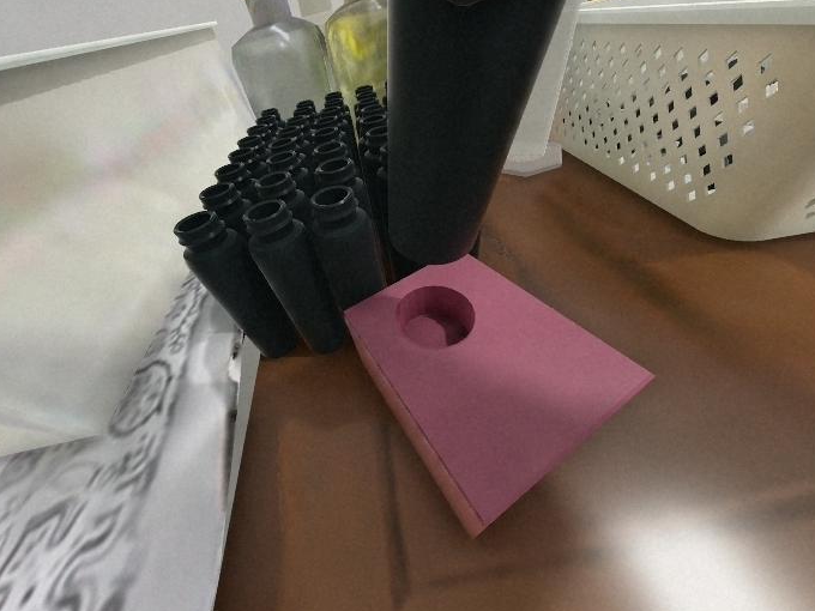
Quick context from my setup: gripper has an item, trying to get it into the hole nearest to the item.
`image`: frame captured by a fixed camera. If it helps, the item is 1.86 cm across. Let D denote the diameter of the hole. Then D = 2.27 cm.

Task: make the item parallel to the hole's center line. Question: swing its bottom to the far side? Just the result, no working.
no

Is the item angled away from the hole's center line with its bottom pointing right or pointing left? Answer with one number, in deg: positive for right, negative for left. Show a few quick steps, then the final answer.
Bottom at (430, 233)
30 mm back along its center line: (459, 72)
If it were straight, that would be at (423, 64)
The difference has a component of 33.9 px right
At about 7.58 px/mm, that's 33.9 / 7.58 = 4.5 mm
Its tail end leans asin(4.5 / 30) = 9° that way, so its bottom points left
Answer: -9

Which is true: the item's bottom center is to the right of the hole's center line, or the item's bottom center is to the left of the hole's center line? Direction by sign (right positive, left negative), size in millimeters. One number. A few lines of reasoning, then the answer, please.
Bottom at (430, 233), hole at (433, 313)
Gap along the axis ≈ 28.4 mm
Pushed straight in, it lands at (433, 313)
Its miss has a component of 0.2 px right
Scale that way ≈ 3.51 px/mm
Offset = 0.2 / 3.51 = 0.1 mm
Answer: 0.1

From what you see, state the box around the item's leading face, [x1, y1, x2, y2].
[388, 205, 474, 267]

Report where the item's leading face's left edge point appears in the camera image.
(388, 232)

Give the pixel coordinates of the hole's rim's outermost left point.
(394, 314)

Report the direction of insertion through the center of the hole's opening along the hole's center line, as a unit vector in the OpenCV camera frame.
[0.18, 0.71, 0.68]

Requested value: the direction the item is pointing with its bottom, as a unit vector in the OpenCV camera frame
[0.05, 0.56, 0.82]
